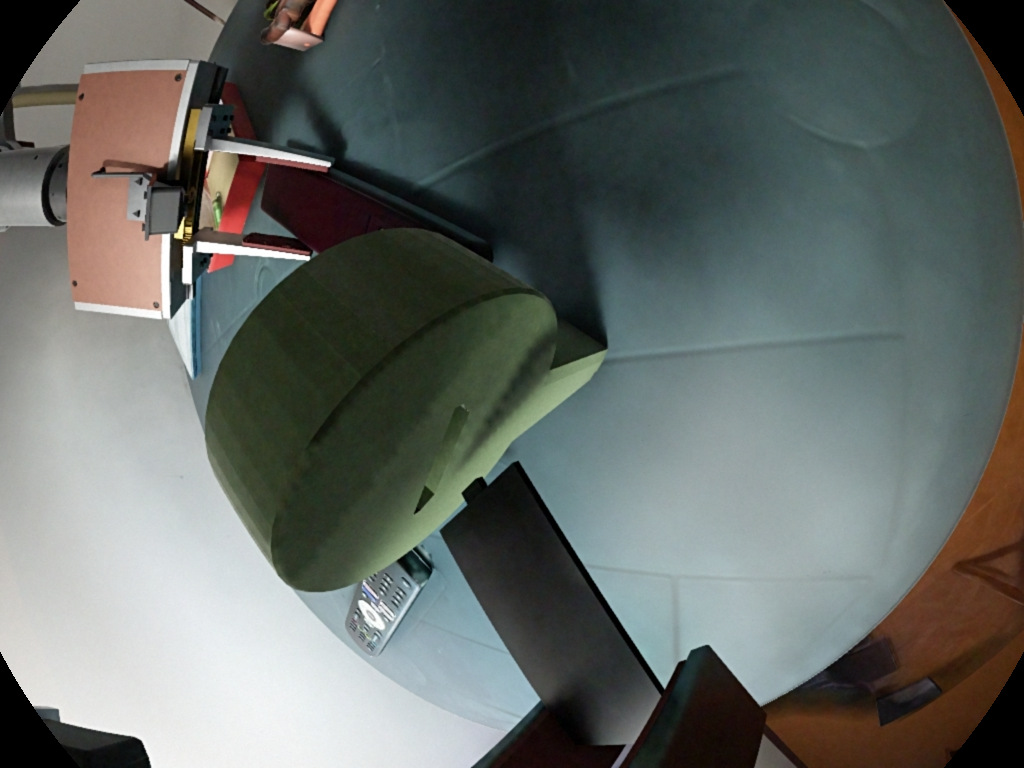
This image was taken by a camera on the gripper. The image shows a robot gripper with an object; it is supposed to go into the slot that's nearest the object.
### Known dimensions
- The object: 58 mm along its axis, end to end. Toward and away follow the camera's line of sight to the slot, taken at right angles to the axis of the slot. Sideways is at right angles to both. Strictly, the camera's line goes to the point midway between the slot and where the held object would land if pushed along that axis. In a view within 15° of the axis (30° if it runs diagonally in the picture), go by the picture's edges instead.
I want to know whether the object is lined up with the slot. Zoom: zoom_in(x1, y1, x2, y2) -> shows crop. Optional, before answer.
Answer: zoom_in(320, 258, 830, 768)
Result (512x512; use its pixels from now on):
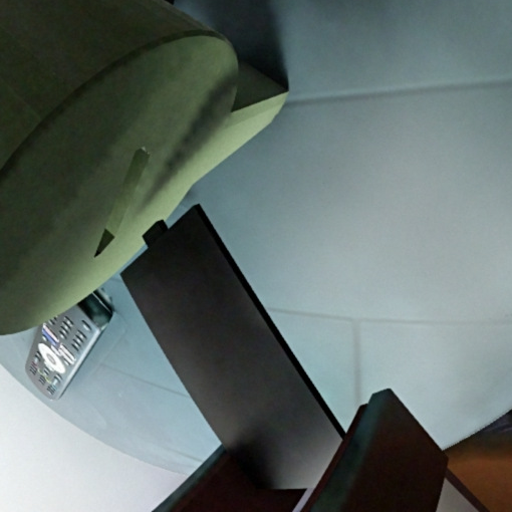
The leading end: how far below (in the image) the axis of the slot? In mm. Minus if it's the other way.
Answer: -1
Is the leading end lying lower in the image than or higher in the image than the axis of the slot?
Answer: Higher
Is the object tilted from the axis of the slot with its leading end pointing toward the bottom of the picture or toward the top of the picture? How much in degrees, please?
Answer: Up, 19 deg
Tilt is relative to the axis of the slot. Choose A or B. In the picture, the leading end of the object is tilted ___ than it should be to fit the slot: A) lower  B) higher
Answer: B
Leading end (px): (152, 227)
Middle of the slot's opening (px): (121, 205)
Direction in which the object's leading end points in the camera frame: [-0.50, -0.77, 0.39]
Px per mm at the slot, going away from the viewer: 1.7
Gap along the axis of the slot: 7 mm
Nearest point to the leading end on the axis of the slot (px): (149, 231)
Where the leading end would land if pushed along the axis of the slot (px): (123, 202)
